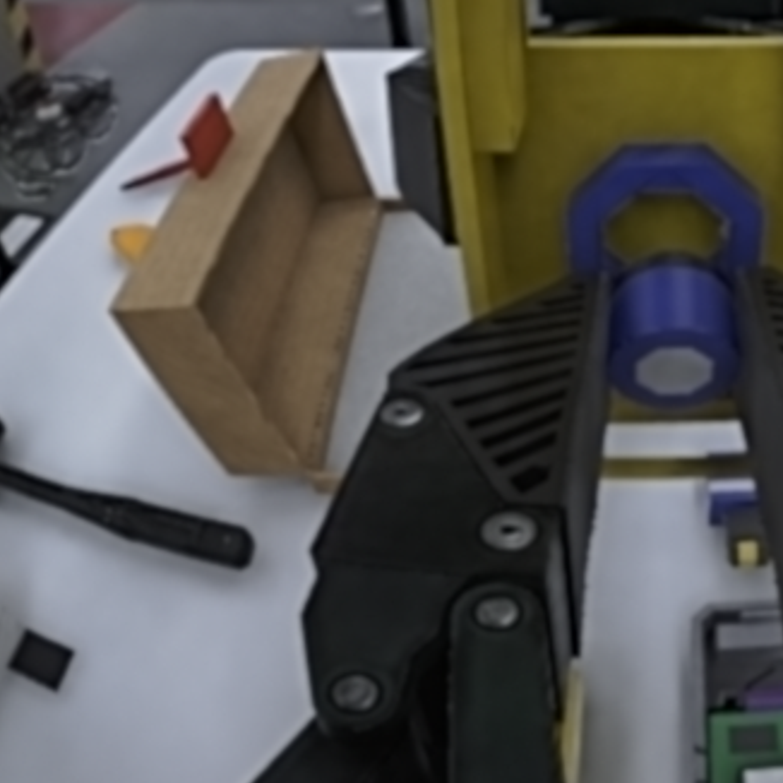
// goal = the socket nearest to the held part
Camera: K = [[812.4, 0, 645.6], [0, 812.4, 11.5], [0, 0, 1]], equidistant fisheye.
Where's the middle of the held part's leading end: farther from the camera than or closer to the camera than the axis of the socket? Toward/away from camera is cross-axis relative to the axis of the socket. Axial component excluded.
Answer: Farther
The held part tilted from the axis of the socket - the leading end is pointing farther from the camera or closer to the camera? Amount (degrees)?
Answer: 7° closer
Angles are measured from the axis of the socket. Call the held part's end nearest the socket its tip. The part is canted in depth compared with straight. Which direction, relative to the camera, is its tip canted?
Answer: Toward the camera
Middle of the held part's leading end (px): [670, 287]
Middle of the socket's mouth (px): [664, 248]
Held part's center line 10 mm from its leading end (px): [672, 329]
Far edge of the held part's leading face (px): [672, 326]
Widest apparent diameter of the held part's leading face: 117 px
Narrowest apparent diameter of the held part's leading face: 80 px
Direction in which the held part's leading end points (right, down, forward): [-0.01, -0.44, 0.90]
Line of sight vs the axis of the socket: 36°
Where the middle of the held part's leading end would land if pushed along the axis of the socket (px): [668, 263]
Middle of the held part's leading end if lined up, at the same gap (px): [666, 271]
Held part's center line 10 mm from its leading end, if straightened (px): [672, 323]
